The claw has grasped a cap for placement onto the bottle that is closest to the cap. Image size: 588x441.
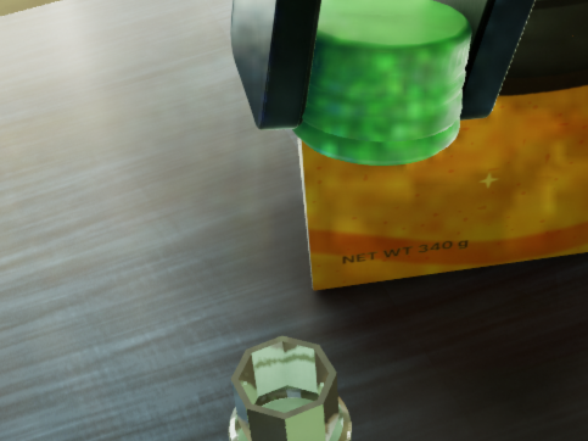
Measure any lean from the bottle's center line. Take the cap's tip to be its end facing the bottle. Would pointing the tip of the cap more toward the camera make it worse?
Yes
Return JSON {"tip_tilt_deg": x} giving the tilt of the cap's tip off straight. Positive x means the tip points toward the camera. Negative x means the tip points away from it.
{"tip_tilt_deg": 12}
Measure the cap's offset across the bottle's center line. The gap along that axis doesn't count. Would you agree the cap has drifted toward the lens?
No
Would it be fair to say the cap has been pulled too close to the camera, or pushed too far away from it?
pushed
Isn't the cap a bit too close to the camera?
No
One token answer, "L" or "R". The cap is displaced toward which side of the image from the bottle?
R
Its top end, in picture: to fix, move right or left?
left
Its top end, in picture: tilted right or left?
right
